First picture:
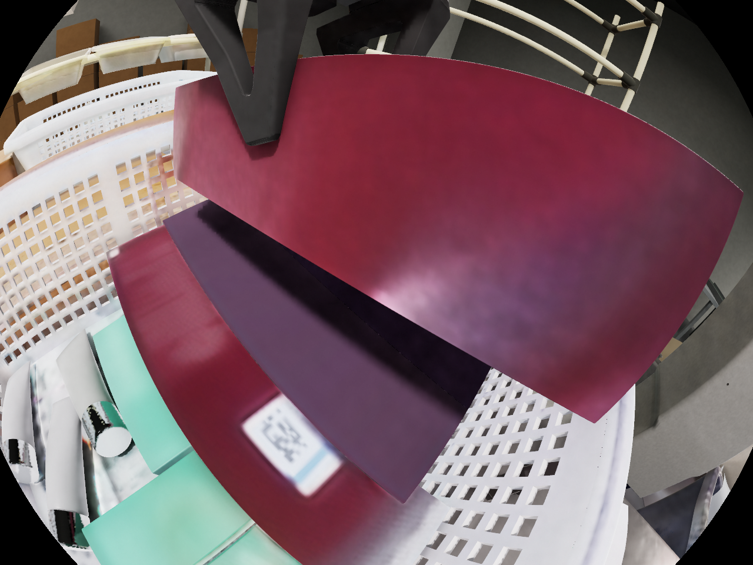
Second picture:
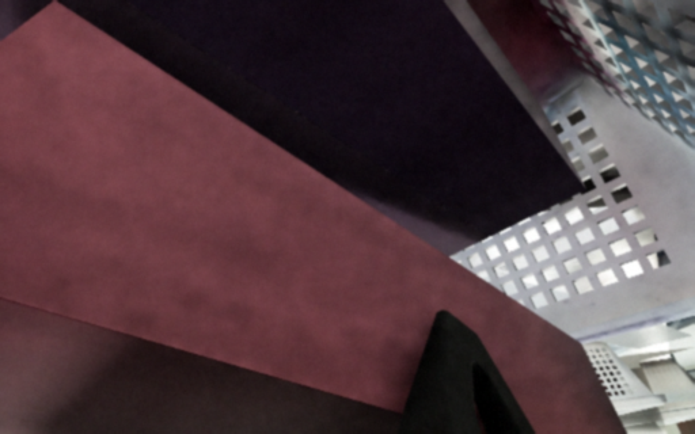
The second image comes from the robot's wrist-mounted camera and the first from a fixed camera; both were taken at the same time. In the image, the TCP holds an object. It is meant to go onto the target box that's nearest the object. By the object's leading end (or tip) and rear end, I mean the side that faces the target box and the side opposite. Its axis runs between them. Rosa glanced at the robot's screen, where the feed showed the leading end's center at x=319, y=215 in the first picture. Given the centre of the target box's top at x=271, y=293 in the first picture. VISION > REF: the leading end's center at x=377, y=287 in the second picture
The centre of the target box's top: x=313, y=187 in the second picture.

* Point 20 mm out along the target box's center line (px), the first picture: x=270, y=264
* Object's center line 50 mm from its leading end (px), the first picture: x=338, y=88
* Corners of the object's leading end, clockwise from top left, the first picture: x=171, y=176, x=245, y=163, x=588, y=313, x=593, y=424
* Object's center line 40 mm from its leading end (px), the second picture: x=395, y=406
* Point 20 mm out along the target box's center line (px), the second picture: x=316, y=227
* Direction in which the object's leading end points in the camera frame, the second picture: [-0.07, -0.71, 0.70]
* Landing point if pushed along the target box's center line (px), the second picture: x=359, y=180
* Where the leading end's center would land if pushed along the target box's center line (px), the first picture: x=309, y=295
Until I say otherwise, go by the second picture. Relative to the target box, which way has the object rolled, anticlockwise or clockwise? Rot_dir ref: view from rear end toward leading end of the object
Anticlockwise
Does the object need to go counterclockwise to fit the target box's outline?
No
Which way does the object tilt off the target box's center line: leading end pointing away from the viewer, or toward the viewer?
Away
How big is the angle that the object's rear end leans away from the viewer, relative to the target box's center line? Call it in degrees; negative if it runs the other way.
-11.6
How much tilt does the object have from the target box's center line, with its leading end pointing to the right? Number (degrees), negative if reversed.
1.5
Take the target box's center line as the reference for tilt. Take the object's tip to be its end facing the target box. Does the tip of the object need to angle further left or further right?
Further left
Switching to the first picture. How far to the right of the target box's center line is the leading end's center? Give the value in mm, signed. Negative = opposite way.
19.4
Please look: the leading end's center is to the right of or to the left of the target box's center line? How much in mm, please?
Right, 19.4 mm
